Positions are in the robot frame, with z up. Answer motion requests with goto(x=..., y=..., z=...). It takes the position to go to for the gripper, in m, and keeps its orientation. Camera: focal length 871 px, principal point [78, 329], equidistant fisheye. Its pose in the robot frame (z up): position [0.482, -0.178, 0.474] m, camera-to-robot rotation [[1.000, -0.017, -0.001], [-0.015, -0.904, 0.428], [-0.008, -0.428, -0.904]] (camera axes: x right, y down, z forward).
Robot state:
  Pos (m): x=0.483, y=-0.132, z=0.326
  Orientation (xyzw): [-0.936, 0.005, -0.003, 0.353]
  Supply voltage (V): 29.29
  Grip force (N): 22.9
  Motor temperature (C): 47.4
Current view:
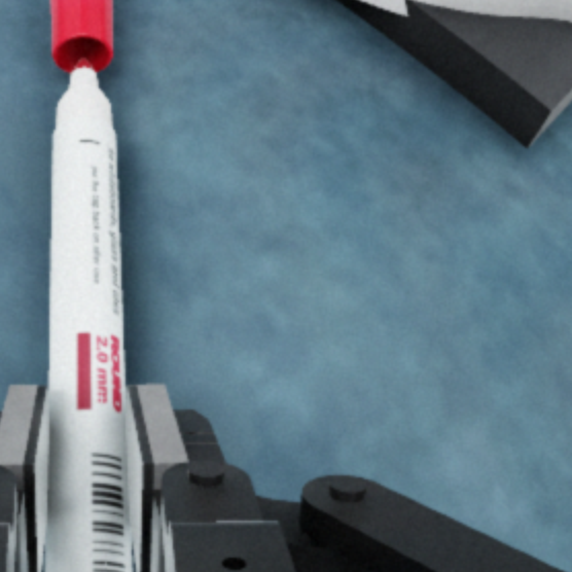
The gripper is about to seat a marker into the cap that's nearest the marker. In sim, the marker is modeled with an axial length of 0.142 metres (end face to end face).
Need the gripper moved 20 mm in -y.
goto(x=0.483, y=-0.152, z=0.326)
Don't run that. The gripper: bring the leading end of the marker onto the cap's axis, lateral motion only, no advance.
goto(x=0.483, y=-0.132, z=0.326)
